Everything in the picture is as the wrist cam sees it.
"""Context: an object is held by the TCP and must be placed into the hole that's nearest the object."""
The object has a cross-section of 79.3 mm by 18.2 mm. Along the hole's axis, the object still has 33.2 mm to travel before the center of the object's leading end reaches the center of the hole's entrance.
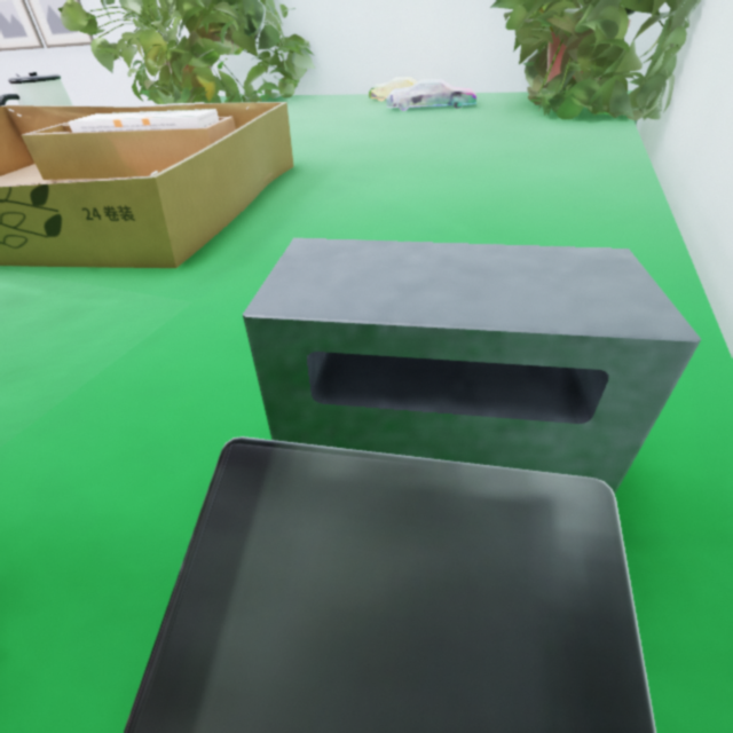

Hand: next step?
Swing the object's tail end 17 degrees toward the camera, pivoting on its leading end. Shift the object 9 mm right and 5 mm away from the camera. Then push it straight in.
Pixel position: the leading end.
(408, 467)
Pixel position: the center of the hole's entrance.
(449, 388)
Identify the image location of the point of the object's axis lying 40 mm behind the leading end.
(387, 693)
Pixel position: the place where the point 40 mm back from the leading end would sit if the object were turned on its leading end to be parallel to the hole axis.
(392, 684)
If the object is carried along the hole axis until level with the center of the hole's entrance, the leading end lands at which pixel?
(415, 372)
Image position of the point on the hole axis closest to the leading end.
(450, 486)
